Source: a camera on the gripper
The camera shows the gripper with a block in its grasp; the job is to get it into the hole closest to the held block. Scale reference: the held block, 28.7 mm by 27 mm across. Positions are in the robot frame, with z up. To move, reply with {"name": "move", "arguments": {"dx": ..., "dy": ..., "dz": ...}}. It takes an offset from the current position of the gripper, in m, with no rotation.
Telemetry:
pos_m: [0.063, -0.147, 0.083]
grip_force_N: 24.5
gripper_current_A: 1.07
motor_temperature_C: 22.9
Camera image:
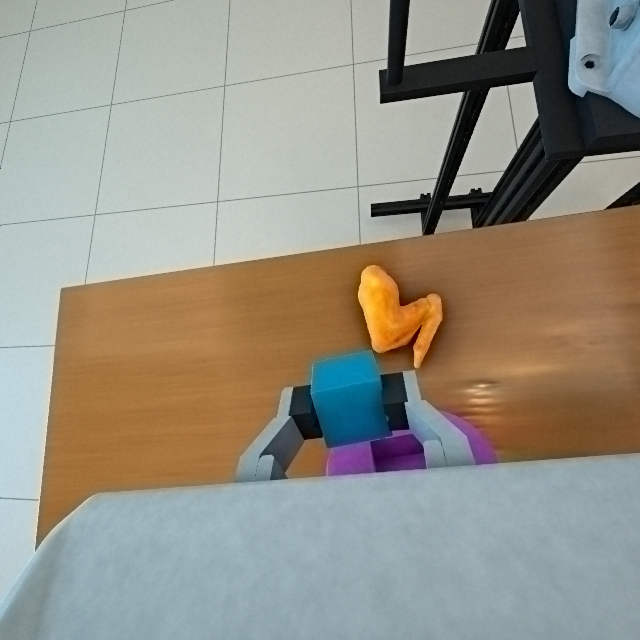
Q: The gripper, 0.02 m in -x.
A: {"name": "move", "arguments": {"dx": -0.020, "dy": 0.000, "dz": 0.000}}
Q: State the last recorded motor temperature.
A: 22.9 C
